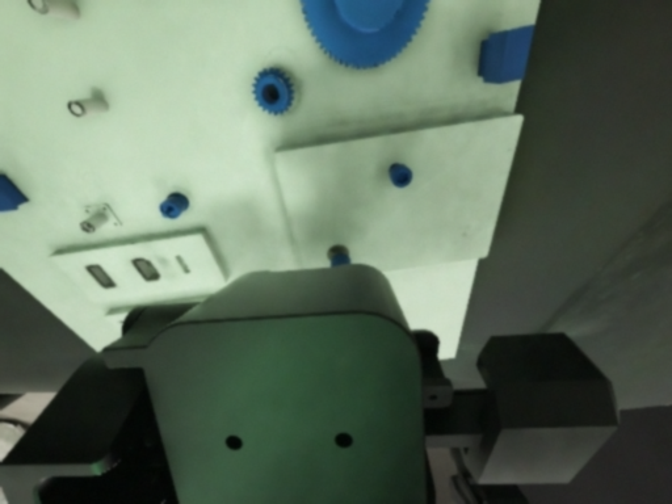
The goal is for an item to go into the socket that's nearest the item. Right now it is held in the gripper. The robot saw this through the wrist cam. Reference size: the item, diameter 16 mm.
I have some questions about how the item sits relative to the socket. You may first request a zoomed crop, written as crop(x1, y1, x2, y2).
crop(280, 190, 420, 330)
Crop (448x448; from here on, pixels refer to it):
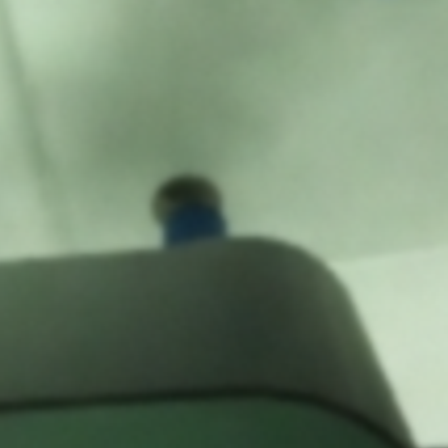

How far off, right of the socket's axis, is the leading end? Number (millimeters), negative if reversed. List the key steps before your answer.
Leading end at (195, 227), socket at (187, 205)
Gap along the axis ≈ 3.3 mm
Pushed straight in, it lands at (194, 219)
Its miss has a component of 5.2 px right
Scale that way ≈ 4.11 px/mm
Offset = 5.2 / 4.11 = 1.3 mm
Final answer: 1.3

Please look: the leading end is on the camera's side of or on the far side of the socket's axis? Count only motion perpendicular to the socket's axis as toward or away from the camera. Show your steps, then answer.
Leading end at (195, 227), socket at (187, 205)
Gap along the axis ≈ 3.3 mm
Pushed straight in, it lands at (194, 219)
Its miss has a component of 14.2 px away from the camera
Scale that way ≈ 3.33 px/mm
Offset = 14.2 / 3.33 = 4.3 mm
Final answer: Far side
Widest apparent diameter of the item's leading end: 66 px
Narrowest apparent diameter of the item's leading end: 49 px
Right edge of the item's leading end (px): (228, 225)
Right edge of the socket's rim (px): (222, 201)
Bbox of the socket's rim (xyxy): [151, 175, 222, 234]
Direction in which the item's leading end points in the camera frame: [0.02, -0.64, 0.77]
